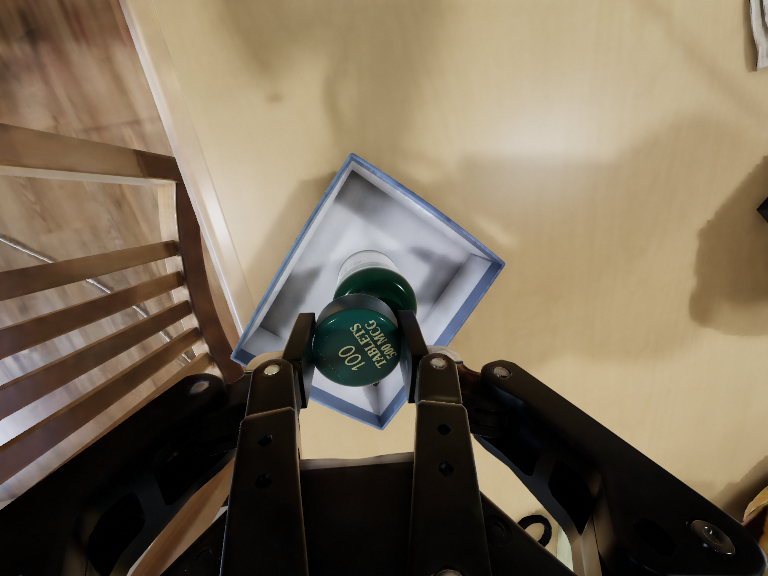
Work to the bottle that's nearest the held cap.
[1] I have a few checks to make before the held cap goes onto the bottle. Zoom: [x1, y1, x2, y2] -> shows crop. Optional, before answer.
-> [270, 230, 430, 390]
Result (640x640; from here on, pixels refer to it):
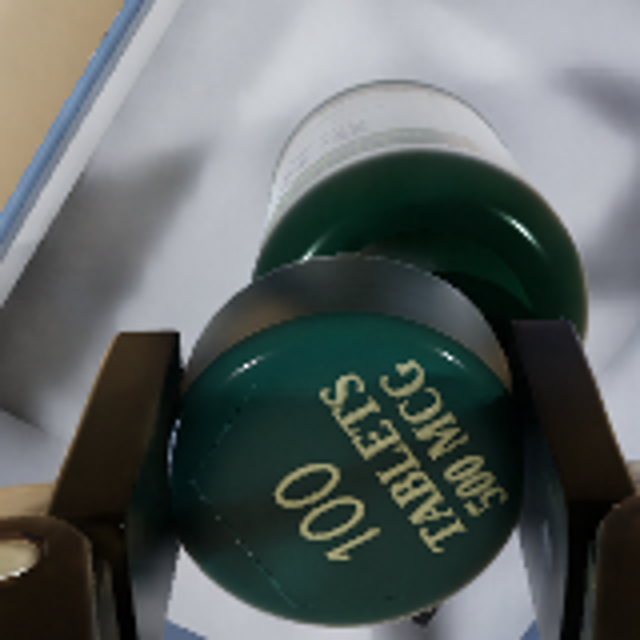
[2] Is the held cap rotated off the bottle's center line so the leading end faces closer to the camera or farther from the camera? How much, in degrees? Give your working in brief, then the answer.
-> If it were straight, the held cap would be seen about 24° from end-on
It's seen about 30° from end-on
Its tail end leans 30 - 24 = 6° farther from the camera, so its leading end points closer to the camera
So: 6° closer
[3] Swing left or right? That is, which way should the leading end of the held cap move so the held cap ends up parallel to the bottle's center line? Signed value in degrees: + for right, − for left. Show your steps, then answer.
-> Leading end at [348, 403]
10 mm back along its center line: [348, 448]
If it were straight, that would be at [349, 438]
The difference has a component of 3.0 px left
At about 8.93 px/mm, that's 3.0 / 8.93 = 0.3 mm
Its tail end leans asin(0.3 / 10) = 2° that way, so its leading end points right
So: -2
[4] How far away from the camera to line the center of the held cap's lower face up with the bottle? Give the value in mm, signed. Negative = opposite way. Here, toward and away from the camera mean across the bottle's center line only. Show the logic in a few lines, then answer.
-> Leading end at [348, 403], bottle at [436, 388]
Gap along the axis ≈ 4.7 mm
Pushed straight on, it lands at [347, 387]
Its miss has a component of 12.9 px closer to the camera
Scale that way ≈ 7.41 px/mm
Offset = 12.9 / 7.41 = 1.7 mm
So: +1.7
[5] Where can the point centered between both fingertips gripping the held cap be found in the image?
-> [348, 396]
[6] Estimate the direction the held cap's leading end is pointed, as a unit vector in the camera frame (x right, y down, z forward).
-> [-0.08, -0.37, 0.92]
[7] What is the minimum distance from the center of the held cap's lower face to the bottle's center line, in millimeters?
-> 11.1
